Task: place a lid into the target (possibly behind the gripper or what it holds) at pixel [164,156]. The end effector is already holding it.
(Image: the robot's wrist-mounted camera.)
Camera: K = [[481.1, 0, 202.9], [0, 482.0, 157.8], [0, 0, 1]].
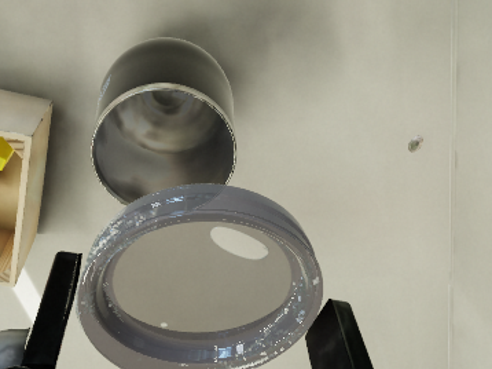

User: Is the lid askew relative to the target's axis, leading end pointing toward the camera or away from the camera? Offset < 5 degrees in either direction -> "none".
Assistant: Toward

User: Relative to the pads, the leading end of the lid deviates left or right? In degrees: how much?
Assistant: 0 degrees

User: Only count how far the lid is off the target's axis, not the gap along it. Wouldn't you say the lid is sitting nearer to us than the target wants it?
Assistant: Yes

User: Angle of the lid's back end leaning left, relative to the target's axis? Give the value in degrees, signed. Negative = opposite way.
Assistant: 0

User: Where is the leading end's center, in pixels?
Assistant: (200, 267)

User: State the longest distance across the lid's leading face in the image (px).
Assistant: 220 px

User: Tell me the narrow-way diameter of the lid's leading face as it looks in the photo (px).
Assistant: 152 px

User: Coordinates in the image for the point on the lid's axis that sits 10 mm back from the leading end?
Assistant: (201, 291)

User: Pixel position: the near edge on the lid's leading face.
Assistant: (202, 180)

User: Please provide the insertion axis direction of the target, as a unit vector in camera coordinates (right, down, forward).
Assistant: [-0.05, -0.48, 0.88]

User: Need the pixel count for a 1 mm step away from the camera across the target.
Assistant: 1.6

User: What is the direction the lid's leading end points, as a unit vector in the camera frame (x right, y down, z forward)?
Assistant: [-0.04, -0.57, 0.82]

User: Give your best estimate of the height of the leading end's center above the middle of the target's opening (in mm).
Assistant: 105.6 mm

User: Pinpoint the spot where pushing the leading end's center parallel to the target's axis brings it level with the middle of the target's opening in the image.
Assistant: (191, 132)
